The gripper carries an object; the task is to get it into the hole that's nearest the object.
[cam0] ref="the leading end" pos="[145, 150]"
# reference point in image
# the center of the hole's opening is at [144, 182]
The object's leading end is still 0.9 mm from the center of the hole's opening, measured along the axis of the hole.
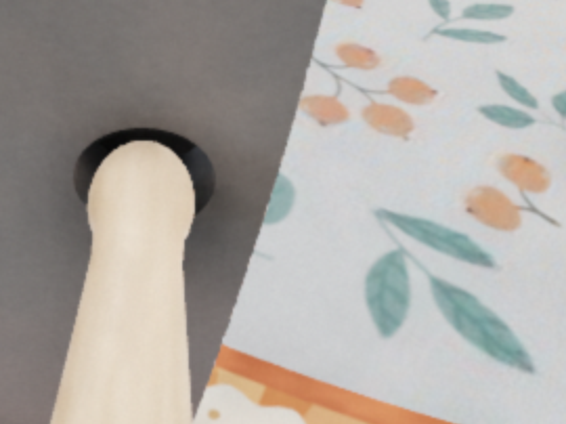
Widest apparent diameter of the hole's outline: 143 px
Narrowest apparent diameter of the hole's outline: 101 px

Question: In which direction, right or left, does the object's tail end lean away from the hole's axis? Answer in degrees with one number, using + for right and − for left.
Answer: -0.8
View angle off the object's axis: 49.4 degrees
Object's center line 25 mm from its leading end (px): [128, 357]
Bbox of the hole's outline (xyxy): [72, 127, 215, 229]

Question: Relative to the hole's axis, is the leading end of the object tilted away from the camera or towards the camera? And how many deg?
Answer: Towards, 7.5 degrees

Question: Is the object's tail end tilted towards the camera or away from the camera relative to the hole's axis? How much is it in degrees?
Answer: Away, 7.5 degrees

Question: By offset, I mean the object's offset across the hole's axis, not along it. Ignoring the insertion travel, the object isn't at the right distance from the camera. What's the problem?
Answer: It's too close to the camera.

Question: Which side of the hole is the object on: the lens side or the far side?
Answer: the lens side
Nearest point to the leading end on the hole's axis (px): [143, 187]
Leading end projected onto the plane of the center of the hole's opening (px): [145, 145]
